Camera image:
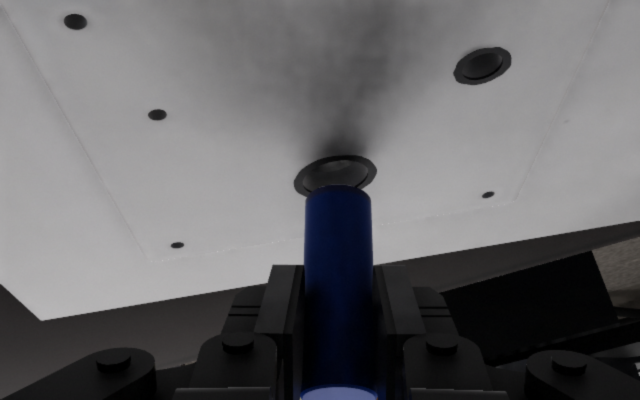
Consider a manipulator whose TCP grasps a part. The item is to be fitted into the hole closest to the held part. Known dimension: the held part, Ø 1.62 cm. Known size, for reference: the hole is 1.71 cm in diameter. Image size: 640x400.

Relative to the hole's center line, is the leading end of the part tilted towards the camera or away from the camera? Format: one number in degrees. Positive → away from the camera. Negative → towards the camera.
+5
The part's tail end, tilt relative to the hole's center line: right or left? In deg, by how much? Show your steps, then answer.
Leading end at x=338, y=201
30 mm back along its center line: x=338, y=314
If it were straight, that would be at x=362, y=316
The difference has a component of 22.9 px left
At about 4.46 px/mm, that's 22.9 / 4.46 = 5.1 mm
Its tail end leans asin(5.1 / 30) = 10° that way, so its leading end points right
Answer: left, 10°
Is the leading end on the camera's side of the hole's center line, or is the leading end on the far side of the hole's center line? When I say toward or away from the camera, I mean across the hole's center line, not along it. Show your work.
Leading end at x=338, y=201, hole at x=335, y=178
Gap along the axis ≈ 8.9 mm
Pushed straight in, it lands at x=331, y=170
Its miss has a component of 8.4 px towards the camera
Scale that way ≈ 1.97 px/mm
Offset = 8.4 / 1.97 = 4.3 mm
Answer: camera's side
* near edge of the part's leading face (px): x=334, y=182
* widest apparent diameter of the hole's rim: 67 px
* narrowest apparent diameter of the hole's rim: 33 px
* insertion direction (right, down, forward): [-0.17, -0.86, 0.47]
